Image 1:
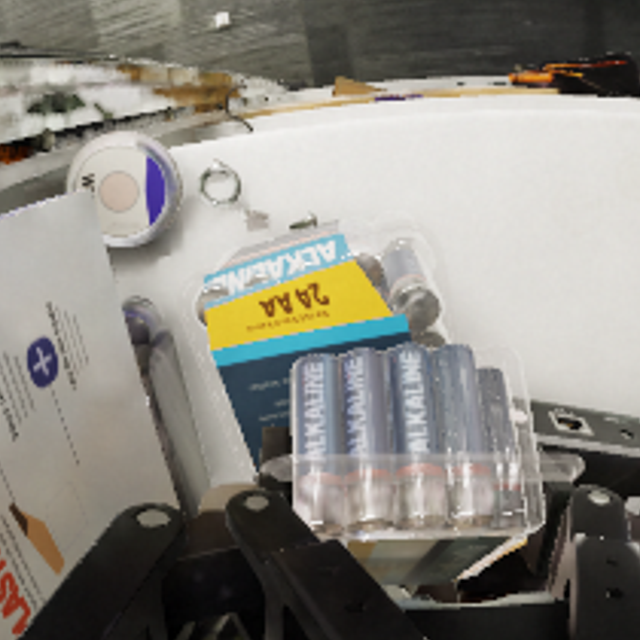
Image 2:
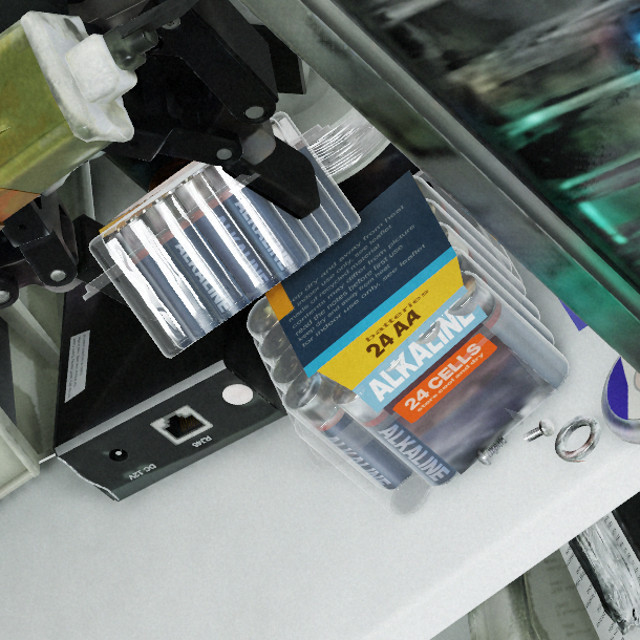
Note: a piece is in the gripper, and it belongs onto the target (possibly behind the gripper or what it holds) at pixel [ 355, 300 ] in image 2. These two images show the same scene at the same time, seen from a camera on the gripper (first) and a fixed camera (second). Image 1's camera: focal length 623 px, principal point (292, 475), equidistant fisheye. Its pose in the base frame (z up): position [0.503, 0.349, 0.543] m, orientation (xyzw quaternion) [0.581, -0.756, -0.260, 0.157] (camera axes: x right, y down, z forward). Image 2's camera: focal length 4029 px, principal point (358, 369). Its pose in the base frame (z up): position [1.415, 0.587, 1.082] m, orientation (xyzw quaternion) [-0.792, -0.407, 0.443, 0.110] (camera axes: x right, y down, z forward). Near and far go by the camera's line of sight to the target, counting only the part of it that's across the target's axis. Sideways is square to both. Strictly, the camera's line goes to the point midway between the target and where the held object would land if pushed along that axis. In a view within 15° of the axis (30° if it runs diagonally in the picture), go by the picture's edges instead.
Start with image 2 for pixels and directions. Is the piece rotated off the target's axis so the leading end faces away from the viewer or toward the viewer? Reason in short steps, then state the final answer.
If it were straight, the piece would be seen about 56° from end-on
It's seen about 89° from end-on
Its tail end leans 89 - 56 = 33° away from the viewer, so its leading end points toward the viewer
=> Toward
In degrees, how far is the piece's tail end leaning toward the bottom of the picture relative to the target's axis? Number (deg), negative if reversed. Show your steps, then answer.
Leading end at (266, 290)
30 mm back along its center line: (209, 210)
If it were straight, that would be at (204, 235)
The difference has a component of 22.7 px toward the top of the picture
At about 3.3 px/mm, that's 22.7 / 3.3 = 6.9 mm
Its tail end leans asin(6.9 / 30) = 13° that way, so its leading end points toward the bottom of the picture
=> -13
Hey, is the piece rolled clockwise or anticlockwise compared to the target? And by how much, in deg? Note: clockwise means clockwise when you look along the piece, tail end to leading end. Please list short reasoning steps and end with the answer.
Across its leading end, its midline runs from (201, 336) to (333, 243)
Matched to the target, that would run from (194, 341) to (338, 239)
So it's rolled about 16° clockwise
=> Clockwise, 16 degrees
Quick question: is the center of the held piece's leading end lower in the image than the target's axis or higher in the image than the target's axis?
Lower
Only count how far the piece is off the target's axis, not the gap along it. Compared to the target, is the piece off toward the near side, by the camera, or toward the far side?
Toward the far side, 4.9 mm.
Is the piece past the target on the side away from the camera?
Yes
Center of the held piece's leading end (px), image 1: (394, 403)
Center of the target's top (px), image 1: (335, 373)
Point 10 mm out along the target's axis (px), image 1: (335, 388)
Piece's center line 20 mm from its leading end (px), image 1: (399, 472)
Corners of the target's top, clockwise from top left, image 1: (186, 296), (427, 236), (466, 446), (259, 487)
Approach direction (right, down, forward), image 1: [0.06, -0.57, 0.82]
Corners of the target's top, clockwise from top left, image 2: (239, 313), (408, 165), (477, 286), (300, 440)
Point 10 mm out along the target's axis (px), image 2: (335, 282)
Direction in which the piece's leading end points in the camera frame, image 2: [0.58, 0.82, 0.04]
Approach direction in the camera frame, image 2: [0.61, 0.53, 0.58]
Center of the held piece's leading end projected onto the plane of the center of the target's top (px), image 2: (314, 332)
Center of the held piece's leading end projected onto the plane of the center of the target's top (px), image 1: (388, 366)
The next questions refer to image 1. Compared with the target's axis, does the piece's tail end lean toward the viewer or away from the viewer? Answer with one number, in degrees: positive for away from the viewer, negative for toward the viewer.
36
